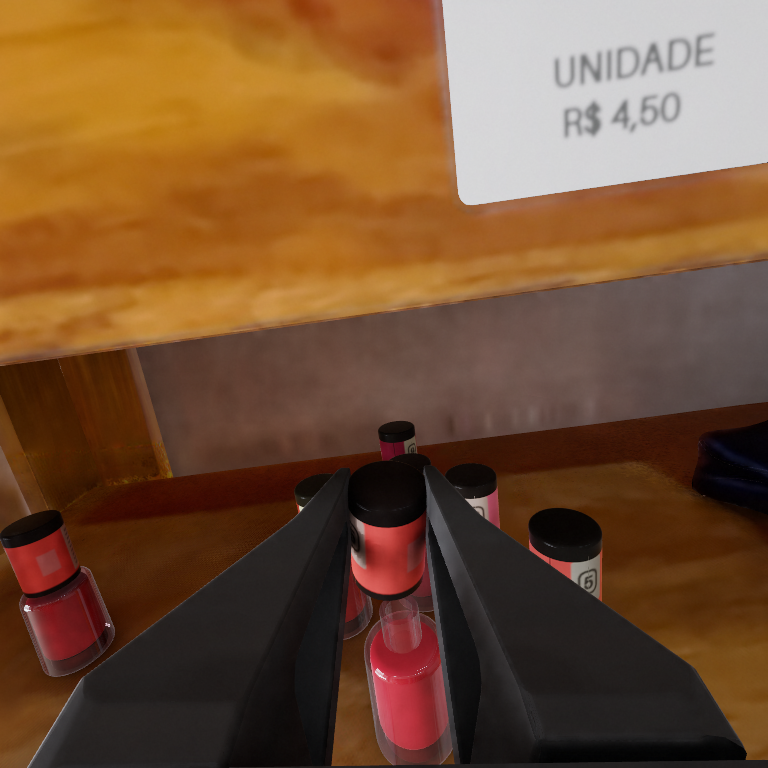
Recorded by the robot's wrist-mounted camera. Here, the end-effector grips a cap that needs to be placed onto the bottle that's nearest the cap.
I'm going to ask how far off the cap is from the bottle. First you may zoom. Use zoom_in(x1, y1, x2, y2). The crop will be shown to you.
zoom_in(220, 418, 570, 768)
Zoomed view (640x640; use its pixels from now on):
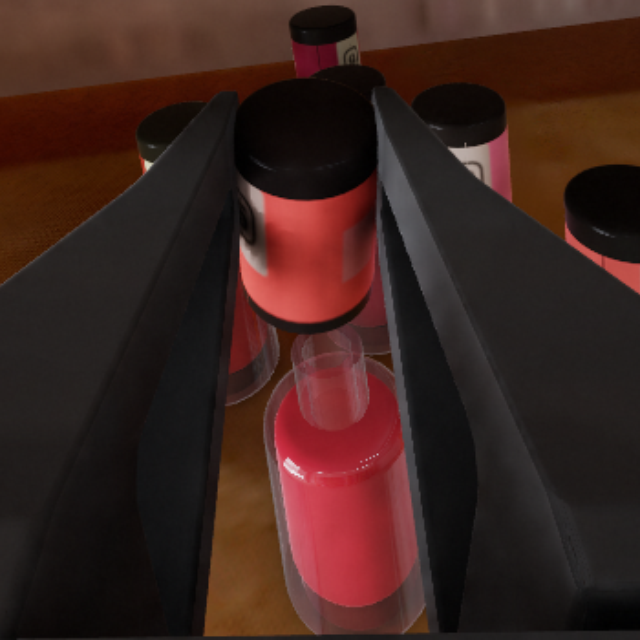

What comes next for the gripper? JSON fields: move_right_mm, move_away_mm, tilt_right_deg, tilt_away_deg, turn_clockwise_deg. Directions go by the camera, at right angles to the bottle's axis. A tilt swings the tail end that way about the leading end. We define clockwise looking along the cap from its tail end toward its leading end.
{"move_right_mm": 1.3, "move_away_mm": 7.4, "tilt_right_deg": -6, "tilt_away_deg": 10, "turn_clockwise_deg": 0}

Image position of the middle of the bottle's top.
(326, 348)

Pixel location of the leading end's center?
(307, 275)

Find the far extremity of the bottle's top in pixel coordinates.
(322, 321)

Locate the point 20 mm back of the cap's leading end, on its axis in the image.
(306, 180)

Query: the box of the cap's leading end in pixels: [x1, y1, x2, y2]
[242, 225, 373, 334]

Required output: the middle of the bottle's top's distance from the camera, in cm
15.3 cm

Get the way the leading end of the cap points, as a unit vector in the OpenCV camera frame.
[0.01, 0.91, 0.41]

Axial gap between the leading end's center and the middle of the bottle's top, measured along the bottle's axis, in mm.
21.9 mm

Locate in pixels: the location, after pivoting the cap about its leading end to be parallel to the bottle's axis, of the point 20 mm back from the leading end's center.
(291, 167)

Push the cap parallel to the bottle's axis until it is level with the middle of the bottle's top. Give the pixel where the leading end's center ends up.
(324, 383)

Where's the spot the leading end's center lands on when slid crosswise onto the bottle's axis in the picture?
(310, 245)
